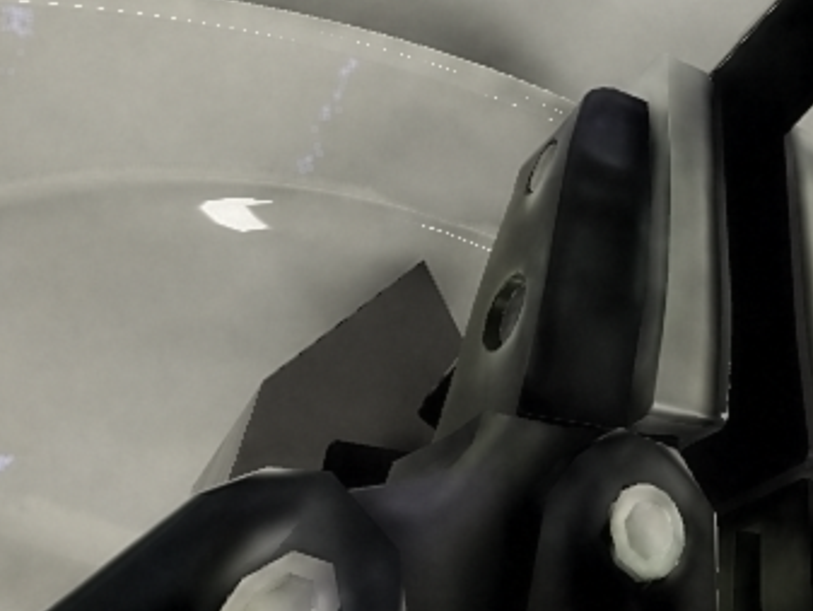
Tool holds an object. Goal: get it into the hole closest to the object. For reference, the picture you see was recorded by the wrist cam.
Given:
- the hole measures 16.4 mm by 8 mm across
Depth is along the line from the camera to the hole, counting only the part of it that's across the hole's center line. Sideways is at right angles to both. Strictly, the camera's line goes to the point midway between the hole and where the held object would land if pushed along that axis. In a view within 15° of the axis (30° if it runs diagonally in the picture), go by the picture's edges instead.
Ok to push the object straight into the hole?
Not yet. Turn the object 22° anticlockwise, as seen from its tail end. Move the object 2.5 mm to the left and 9.3 mm nearer to the camera. Then slide it straight in.

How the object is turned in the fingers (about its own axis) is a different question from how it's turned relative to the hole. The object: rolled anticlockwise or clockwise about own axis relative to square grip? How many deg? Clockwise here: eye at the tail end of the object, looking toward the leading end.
Clockwise, 19°

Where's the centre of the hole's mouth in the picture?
x=382, y=476

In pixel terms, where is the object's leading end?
x=450, y=426

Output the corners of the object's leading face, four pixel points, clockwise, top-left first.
x=423, y=398, x=485, y=437, x=476, y=454, x=413, y=415

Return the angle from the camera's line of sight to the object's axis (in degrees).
34°

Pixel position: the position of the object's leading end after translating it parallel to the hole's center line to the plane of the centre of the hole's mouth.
x=437, y=440

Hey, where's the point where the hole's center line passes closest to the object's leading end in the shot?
x=394, y=462
